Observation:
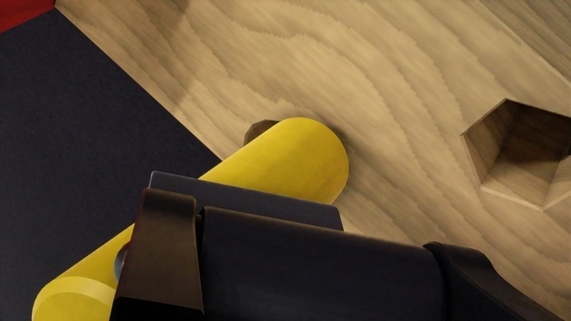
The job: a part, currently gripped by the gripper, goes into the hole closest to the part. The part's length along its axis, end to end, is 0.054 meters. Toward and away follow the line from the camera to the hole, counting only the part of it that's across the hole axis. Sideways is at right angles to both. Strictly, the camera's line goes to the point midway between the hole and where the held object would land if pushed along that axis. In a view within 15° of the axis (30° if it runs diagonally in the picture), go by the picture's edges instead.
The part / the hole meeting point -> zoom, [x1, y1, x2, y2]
[230, 20, 470, 260]
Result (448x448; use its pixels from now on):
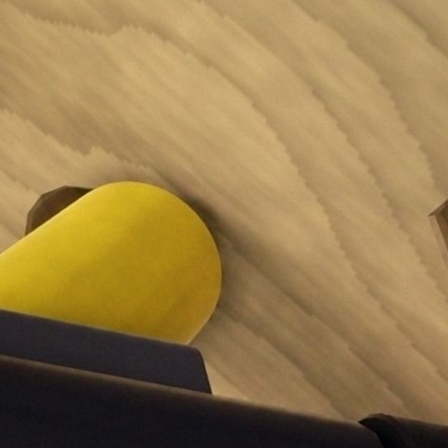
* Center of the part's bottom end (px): [140, 263]
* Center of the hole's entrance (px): [98, 262]
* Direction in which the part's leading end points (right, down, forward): [0.38, -0.33, 0.86]
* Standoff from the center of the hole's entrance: 4.2 mm
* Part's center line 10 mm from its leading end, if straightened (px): [82, 327]
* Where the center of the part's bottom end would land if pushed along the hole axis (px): [162, 239]
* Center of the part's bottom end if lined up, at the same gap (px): [76, 286]

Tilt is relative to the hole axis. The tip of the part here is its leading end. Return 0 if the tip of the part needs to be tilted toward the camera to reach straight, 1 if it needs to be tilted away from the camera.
0

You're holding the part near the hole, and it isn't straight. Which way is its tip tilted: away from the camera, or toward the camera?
away

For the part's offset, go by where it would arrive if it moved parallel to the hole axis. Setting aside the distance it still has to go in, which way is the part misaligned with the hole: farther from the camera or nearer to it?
Nearer

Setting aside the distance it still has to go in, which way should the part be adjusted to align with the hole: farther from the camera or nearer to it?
Farther
